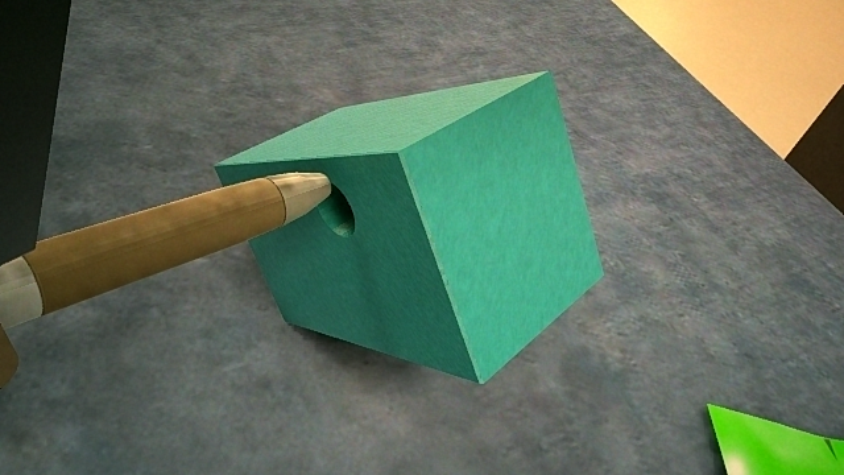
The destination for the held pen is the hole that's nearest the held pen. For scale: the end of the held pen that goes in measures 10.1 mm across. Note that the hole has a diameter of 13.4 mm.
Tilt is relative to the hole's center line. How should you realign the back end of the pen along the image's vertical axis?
Tilt it down

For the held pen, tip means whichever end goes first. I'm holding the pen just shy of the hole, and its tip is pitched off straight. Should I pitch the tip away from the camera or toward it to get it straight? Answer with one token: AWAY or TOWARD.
TOWARD

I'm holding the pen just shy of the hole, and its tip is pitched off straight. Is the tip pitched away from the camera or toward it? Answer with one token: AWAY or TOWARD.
AWAY

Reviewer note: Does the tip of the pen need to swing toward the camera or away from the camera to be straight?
The tip needs to swing 9° toward the camera.

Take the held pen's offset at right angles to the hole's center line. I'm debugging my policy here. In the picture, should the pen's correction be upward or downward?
Downward

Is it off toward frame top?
Yes

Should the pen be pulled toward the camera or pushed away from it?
pushed

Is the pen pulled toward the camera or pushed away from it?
pulled

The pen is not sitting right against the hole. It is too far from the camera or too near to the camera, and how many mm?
Too near to the camera, by 7.3 mm.
